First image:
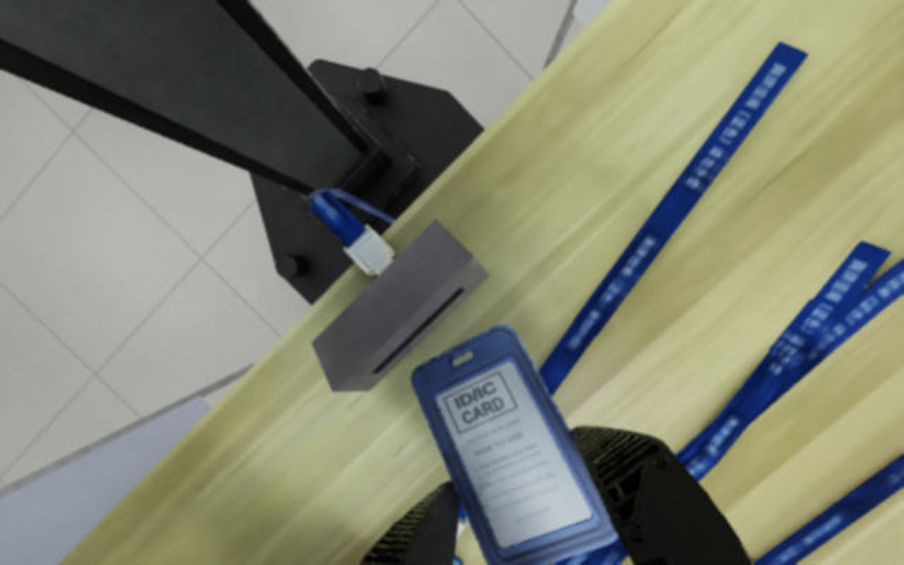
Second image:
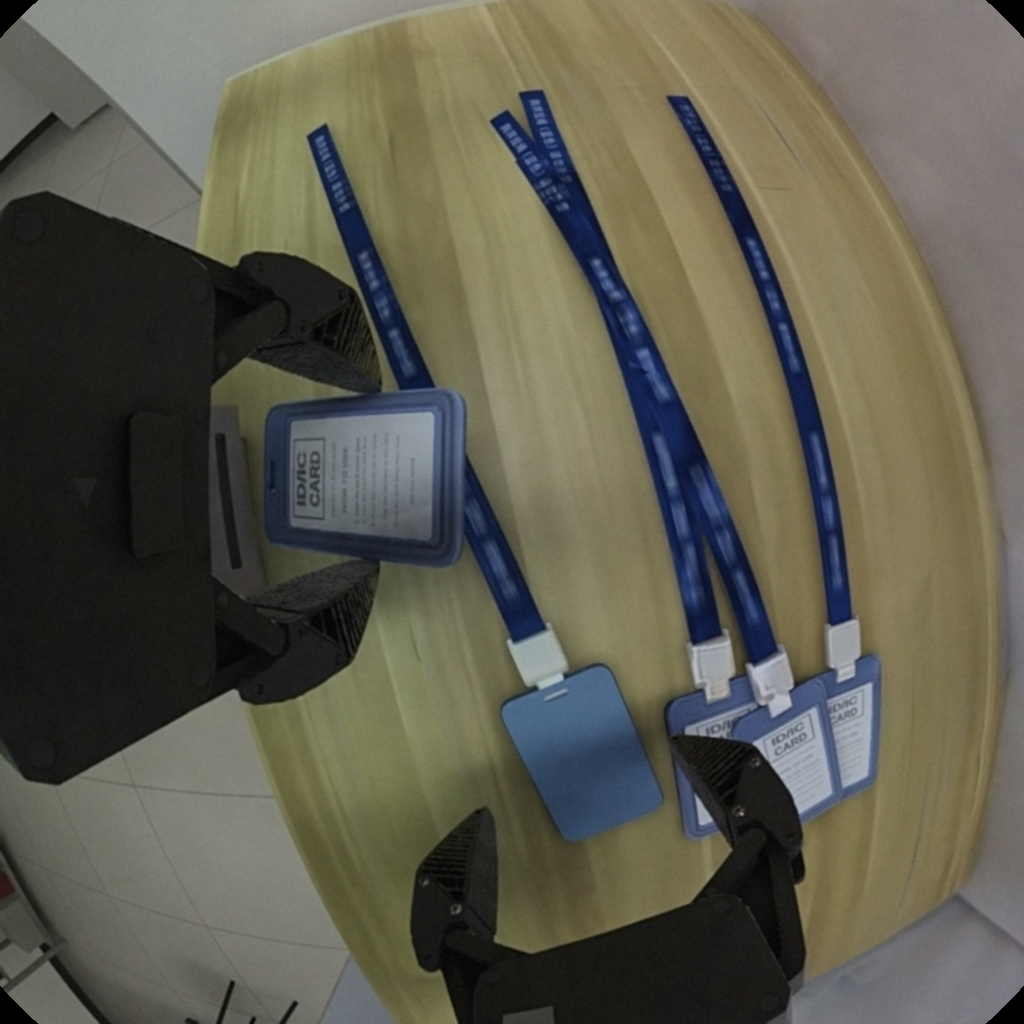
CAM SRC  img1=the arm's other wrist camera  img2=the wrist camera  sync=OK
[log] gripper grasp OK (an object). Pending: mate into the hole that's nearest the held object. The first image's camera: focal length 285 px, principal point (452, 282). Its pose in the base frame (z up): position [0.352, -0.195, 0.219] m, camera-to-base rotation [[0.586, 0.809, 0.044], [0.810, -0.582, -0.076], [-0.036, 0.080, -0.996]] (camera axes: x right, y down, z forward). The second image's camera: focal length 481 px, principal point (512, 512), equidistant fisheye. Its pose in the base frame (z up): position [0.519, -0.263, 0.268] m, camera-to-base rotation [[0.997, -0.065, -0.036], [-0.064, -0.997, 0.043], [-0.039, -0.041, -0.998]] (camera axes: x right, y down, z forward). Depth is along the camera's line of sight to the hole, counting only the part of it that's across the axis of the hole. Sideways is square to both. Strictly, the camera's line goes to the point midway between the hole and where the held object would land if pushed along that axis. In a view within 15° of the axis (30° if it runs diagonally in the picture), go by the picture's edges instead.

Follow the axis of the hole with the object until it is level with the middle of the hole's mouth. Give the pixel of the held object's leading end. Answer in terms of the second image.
(253, 482)

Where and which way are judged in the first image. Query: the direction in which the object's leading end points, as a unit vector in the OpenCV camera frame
[-0.44, -0.86, 0.26]

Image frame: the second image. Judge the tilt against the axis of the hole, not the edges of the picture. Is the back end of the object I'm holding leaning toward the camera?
No.

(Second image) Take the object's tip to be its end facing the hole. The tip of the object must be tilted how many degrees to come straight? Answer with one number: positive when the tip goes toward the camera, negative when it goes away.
-5°

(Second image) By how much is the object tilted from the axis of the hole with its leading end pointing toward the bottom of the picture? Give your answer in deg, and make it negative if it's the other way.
-20

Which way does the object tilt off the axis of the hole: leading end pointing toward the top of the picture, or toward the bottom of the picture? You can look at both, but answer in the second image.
up

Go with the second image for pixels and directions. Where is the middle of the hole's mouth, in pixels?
(226, 499)

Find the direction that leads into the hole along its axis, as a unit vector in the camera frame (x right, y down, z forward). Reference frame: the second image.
[-0.81, 0.20, 0.55]

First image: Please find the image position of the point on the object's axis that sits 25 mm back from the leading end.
(476, 387)

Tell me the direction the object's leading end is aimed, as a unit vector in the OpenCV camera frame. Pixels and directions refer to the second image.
[-0.94, -0.06, 0.35]

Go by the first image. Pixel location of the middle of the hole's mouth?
(417, 331)

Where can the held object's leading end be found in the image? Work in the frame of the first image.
(456, 346)

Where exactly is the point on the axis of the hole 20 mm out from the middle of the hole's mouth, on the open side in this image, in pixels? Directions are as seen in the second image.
(241, 490)

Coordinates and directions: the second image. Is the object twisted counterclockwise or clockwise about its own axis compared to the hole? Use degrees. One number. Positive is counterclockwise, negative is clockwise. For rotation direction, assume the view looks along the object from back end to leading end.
1

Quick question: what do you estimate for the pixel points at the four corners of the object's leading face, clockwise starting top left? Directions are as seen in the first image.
(411, 369), (501, 322), (502, 322), (415, 367)

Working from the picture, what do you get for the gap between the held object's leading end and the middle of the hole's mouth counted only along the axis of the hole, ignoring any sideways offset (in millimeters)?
15.2

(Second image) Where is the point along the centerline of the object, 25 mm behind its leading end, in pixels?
(299, 475)

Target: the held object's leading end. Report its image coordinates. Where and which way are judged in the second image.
(265, 474)

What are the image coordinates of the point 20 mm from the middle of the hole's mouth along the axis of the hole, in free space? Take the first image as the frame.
(437, 360)

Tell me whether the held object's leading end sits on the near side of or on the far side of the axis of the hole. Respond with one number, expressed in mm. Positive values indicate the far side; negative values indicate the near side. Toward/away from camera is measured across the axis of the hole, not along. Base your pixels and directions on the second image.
19.0

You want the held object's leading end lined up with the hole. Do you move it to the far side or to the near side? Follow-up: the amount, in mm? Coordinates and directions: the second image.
19.0 mm to the near side

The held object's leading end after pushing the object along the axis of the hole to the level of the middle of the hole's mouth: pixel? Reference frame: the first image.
(441, 327)

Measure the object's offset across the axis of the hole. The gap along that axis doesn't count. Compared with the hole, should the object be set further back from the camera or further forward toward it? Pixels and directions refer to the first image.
Further forward

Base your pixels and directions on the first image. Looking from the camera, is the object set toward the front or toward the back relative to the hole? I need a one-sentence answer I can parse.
It is set toward the back.
